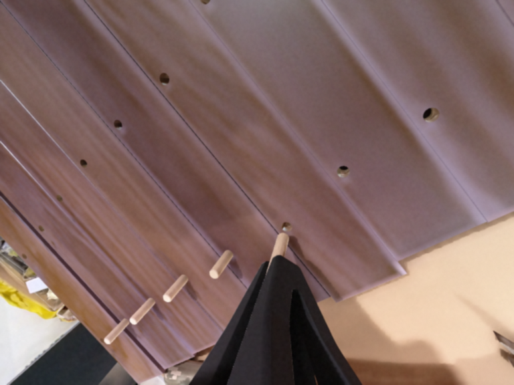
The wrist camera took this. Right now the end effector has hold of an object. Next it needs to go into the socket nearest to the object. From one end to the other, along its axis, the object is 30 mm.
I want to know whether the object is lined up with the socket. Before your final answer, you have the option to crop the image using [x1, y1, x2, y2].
[230, 180, 330, 280]
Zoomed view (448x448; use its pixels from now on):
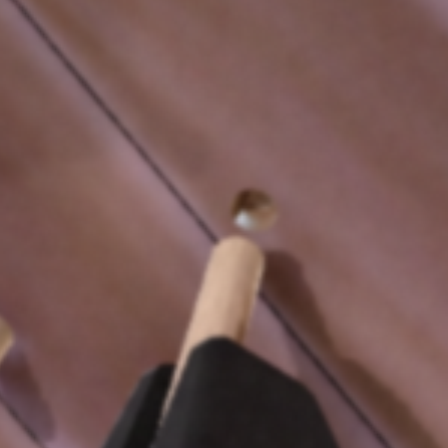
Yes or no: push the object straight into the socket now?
No. Tilt the object's back end 6° to the left and 7° toward the viewer, pivoting on its leading end. Shift the object 0.5 mm to the left and 0.9 mm toward the viewer. Then push it straight in.
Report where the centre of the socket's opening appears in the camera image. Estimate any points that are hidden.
(253, 210)
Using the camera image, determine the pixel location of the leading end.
(239, 254)
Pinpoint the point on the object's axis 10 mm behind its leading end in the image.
(222, 314)
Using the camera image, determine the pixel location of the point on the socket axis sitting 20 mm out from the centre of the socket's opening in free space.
(211, 301)
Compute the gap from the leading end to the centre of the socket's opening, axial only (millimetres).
8.3
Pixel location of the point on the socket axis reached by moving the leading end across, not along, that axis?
(237, 245)
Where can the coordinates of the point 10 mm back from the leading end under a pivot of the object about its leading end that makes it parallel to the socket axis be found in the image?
(217, 301)
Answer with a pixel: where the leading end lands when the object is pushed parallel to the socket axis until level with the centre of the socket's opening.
(255, 218)
